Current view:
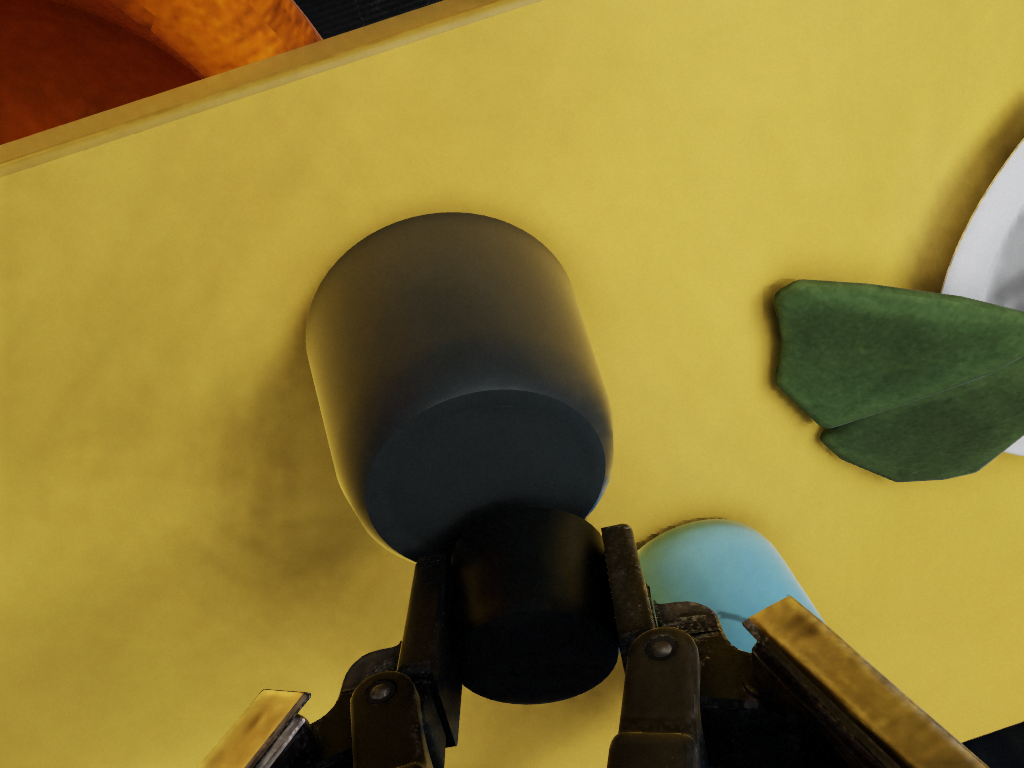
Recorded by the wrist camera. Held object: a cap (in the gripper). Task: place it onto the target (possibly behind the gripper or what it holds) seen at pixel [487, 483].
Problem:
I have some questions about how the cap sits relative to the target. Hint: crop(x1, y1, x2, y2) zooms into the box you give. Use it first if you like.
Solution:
crop(240, 210, 760, 730)
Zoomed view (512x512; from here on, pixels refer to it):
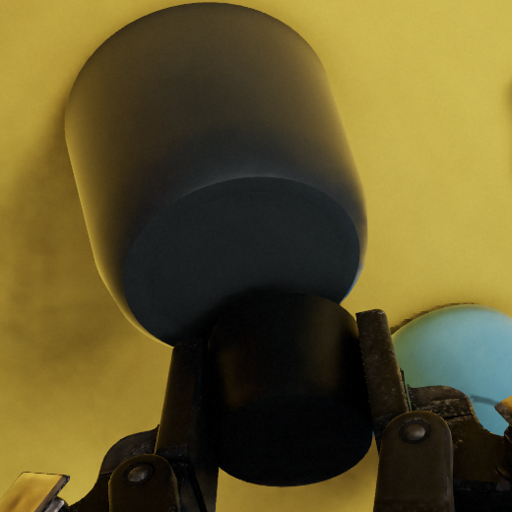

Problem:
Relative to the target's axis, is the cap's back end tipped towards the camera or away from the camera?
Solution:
away

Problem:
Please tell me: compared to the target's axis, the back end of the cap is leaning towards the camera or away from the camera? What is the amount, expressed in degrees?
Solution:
away, 3°

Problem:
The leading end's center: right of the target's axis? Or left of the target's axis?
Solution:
right

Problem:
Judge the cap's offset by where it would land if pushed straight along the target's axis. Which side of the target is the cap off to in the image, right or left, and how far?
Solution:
Right, 4.6 mm

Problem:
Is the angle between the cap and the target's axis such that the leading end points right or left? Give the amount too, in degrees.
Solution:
right, 9°

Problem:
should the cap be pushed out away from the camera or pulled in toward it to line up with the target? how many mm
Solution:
pulled in toward the camera, 21.6 mm
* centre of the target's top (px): [243, 269]
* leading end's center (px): [284, 344]
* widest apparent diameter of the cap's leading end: 153 px
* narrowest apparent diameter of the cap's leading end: 97 px
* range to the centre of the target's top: 18.1 cm
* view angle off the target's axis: 42°
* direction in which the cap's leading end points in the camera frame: [-0.05, -0.62, 0.78]
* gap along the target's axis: 6.3 mm
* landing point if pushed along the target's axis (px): [279, 326]
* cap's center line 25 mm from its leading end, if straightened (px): [309, 429]
